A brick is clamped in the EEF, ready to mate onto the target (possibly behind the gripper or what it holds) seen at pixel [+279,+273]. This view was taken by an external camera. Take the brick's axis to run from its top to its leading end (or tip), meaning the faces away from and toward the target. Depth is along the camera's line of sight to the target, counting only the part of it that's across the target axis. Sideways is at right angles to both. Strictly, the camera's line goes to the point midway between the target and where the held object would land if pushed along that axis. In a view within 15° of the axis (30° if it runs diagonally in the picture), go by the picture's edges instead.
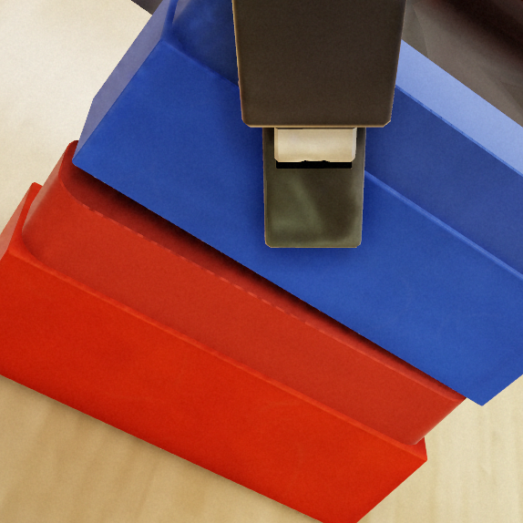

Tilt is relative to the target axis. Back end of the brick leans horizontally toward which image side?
Right
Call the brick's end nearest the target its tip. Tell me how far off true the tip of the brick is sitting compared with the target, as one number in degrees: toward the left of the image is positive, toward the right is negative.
3°
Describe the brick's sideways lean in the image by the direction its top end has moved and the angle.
Right, 3°
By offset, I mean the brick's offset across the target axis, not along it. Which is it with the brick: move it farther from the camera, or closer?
Move it closer to the camera, 5.0 mm.
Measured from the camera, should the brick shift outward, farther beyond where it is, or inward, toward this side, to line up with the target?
Inward
